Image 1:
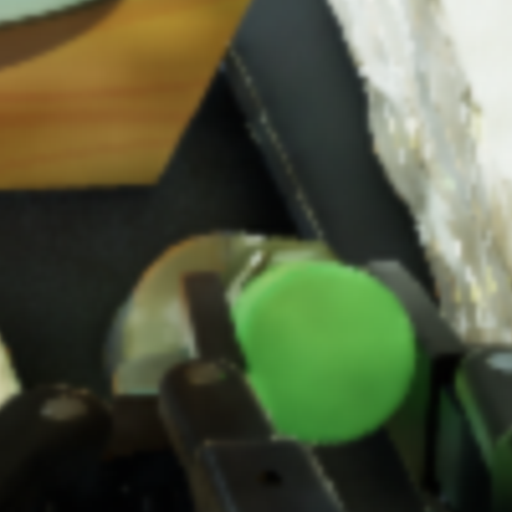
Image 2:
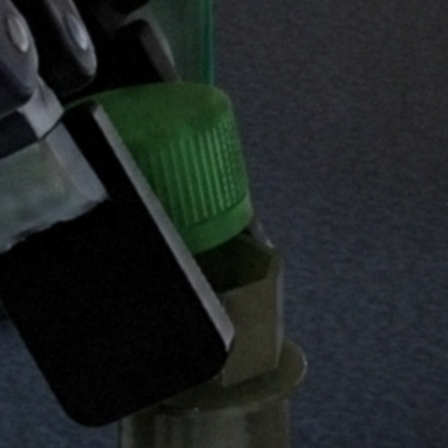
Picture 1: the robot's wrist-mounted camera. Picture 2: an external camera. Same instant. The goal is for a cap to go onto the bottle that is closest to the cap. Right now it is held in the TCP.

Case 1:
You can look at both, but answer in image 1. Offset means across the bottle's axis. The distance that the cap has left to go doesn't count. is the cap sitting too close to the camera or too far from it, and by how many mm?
too close to the camera, 2.6 mm
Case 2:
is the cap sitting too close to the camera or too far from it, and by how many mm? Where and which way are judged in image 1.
too close to the camera, 2.6 mm
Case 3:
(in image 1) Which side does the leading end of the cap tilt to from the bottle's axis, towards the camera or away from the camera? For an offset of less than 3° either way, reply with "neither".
away
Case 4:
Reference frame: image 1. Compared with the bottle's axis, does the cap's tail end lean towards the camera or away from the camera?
towards
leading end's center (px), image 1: [306, 342]
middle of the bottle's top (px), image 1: [302, 302]
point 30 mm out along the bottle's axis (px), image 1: [360, 278]
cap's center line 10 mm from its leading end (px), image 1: [320, 350]
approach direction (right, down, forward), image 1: [-0.09, 0.16, 0.98]
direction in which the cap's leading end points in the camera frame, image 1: [-0.02, -0.04, 1.00]
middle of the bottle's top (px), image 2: [201, 263]
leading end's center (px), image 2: [149, 232]
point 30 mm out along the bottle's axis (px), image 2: [201, 37]
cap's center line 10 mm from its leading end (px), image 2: [135, 156]
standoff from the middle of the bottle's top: 3.4 mm
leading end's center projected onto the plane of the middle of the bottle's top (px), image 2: [150, 257]
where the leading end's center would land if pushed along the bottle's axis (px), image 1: [301, 343]
